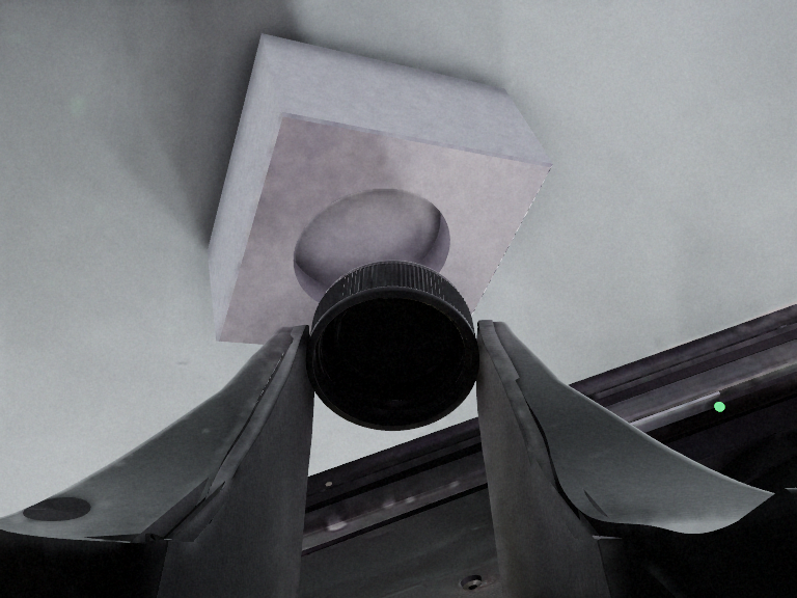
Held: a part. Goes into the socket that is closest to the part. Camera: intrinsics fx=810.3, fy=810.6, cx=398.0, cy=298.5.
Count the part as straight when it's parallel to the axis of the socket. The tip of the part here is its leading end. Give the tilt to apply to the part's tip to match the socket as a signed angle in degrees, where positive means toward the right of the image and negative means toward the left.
-10°

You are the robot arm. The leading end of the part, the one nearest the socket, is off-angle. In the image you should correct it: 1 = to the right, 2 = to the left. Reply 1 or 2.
2

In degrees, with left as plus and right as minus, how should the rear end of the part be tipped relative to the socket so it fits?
-10°

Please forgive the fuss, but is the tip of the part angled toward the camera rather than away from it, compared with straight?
No

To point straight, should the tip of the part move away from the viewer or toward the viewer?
toward

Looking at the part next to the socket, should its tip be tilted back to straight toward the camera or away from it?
Its tip should be tilted back toward the camera.

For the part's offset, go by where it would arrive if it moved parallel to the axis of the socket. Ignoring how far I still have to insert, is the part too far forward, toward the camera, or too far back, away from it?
It's too far back.

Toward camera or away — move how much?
2 mm toward the camera.
